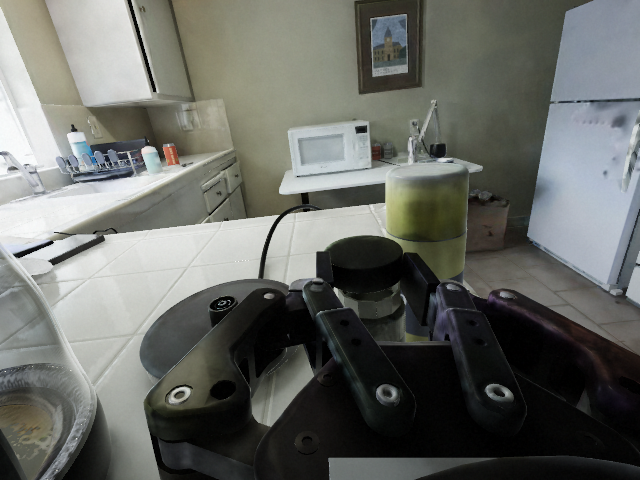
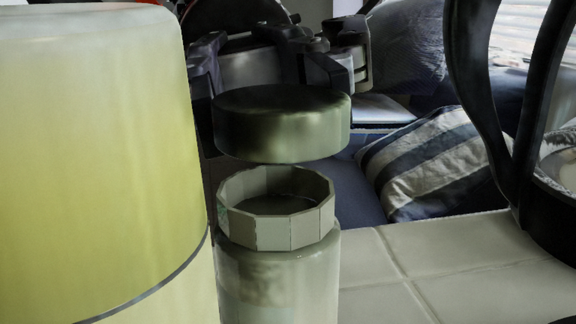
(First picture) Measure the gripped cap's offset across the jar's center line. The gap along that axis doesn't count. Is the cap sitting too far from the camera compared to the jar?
No
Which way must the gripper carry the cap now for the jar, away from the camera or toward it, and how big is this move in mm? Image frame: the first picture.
Away from the camera, 8.7 mm.
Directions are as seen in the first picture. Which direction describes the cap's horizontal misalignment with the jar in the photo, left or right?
Left
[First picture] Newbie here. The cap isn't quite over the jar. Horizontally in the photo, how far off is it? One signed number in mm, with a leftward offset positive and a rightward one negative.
+2.9 mm
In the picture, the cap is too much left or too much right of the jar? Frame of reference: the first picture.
Too much left
